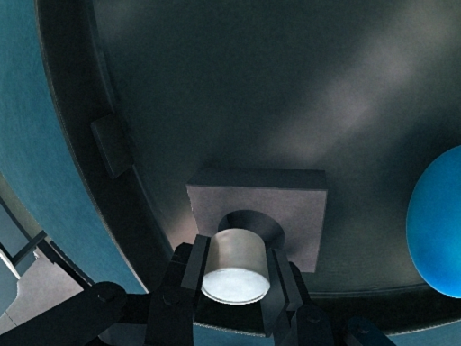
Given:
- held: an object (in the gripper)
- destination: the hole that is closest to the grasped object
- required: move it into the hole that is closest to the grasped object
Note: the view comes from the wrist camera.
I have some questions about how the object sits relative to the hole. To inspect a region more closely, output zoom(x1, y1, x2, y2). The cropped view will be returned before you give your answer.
zoom(150, 170, 310, 330)
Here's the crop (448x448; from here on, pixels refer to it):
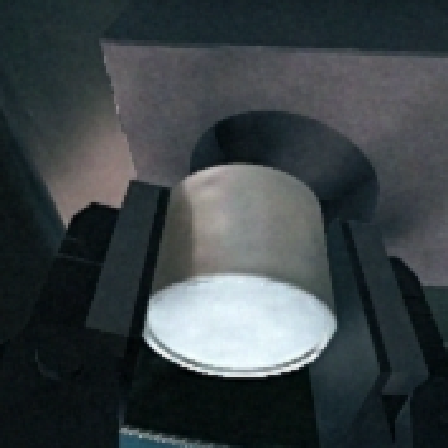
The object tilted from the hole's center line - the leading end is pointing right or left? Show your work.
Leading end at (243,218)
20 mm back along its center line: (237,312)
If it were straight, that would be at (208,307)
The difference has a component of 28.8 px right
At about 6.5 px/mm, that's 28.8 / 6.5 = 4.4 mm
Its back end leans asin(4.4 / 20) = 13° that way, so its leading end points left
So: left
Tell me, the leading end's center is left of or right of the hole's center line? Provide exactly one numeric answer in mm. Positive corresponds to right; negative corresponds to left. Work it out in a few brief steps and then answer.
Leading end at (243,218), hole at (282,188)
Gap along the axis ≈ 5.7 mm
Pushed straight in, it lands at (251,195)
Its miss has a component of 26.8 px left
Scale that way ≈ 5.58 px/mm
Offset = 26.8 / 5.58 = 4.8 mm
So: -4.8
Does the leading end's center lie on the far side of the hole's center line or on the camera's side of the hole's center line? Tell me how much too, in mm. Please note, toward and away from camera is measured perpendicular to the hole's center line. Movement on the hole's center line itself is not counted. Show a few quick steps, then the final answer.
Leading end at (243,218), hole at (282,188)
Gap along the axis ≈ 5.7 mm
Pushed straight in, it lands at (251,195)
Its miss has a component of 17.0 px away from the camera
Scale that way ≈ 3.81 px/mm
Offset = 17.0 / 3.81 = 4.5 mm
So: far side, 4.5 mm
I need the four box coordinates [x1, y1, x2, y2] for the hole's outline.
[189, 110, 379, 251]
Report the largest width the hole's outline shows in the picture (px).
194 px
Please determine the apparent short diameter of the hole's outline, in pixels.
135 px
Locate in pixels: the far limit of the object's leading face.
(228,264)
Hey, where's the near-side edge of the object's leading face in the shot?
(260,162)
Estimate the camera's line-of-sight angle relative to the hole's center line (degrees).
46°
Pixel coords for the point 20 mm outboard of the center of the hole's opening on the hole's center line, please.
(254,274)
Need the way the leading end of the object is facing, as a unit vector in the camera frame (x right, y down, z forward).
[0.06, -0.49, 0.87]
